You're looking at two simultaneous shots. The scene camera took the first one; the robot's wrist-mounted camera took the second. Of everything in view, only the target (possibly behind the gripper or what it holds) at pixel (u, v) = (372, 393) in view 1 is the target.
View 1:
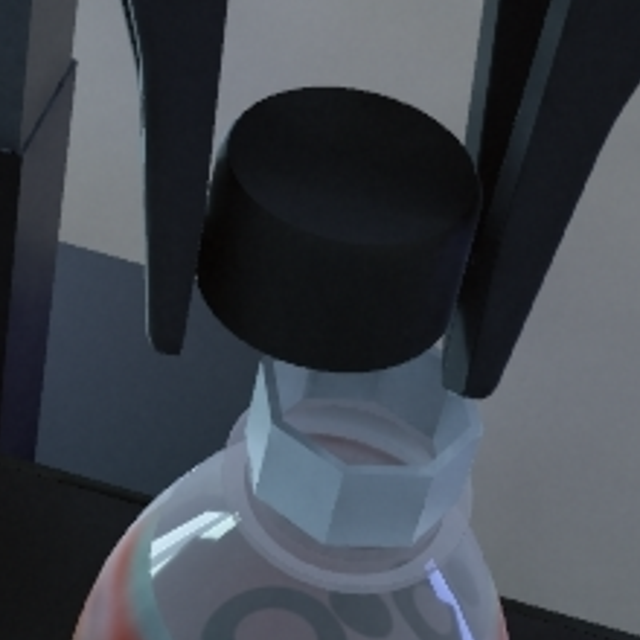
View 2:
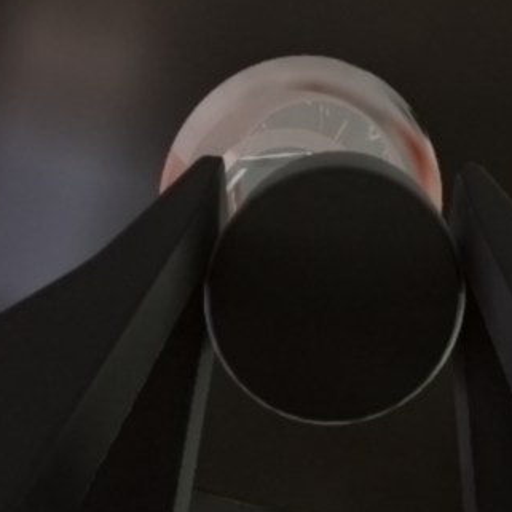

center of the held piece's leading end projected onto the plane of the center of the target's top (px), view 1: (301, 372)
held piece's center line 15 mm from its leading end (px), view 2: (334, 302)
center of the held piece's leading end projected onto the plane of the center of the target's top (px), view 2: (336, 254)
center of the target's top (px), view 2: (279, 239)
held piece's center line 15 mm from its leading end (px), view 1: (349, 170)
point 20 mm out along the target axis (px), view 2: (267, 260)
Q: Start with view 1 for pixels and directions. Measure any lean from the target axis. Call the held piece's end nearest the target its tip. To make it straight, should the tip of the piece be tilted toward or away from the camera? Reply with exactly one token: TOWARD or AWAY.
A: AWAY
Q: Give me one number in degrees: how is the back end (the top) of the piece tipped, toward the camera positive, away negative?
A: -4°
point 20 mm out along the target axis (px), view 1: (407, 269)
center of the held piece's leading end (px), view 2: (335, 271)
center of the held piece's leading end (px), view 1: (324, 277)
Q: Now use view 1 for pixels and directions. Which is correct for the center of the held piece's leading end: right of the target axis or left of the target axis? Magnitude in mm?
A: left, 8.7 mm
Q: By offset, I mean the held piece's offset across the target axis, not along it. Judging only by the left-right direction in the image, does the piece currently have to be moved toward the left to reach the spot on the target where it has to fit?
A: No
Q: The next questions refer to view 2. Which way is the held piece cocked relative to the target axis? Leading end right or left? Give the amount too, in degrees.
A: 0°
